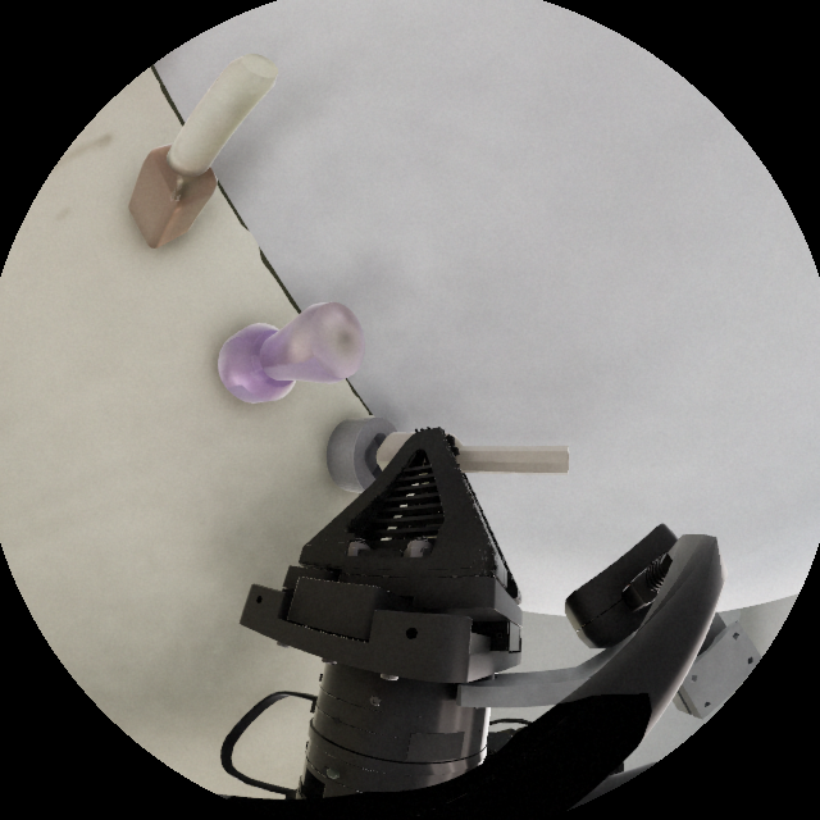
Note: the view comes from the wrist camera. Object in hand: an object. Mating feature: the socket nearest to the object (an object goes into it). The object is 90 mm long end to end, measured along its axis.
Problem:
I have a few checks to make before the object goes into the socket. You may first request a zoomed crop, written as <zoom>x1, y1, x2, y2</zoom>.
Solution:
<zoom>330, 310, 570, 550</zoom>
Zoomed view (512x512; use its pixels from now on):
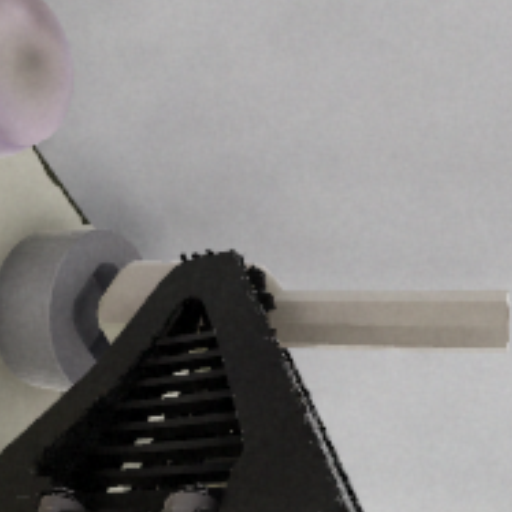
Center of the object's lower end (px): [125, 312]
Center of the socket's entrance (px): [106, 312]
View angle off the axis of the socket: 52.0°
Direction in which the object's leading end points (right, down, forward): [-0.84, 0.05, 0.55]
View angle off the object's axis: 52.8°
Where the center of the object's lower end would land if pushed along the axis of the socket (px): [99, 311]
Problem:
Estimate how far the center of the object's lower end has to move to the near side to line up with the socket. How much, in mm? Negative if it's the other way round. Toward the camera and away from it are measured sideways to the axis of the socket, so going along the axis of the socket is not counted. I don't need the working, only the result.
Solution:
-3
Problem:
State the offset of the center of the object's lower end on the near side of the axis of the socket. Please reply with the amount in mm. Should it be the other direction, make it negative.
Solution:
+3
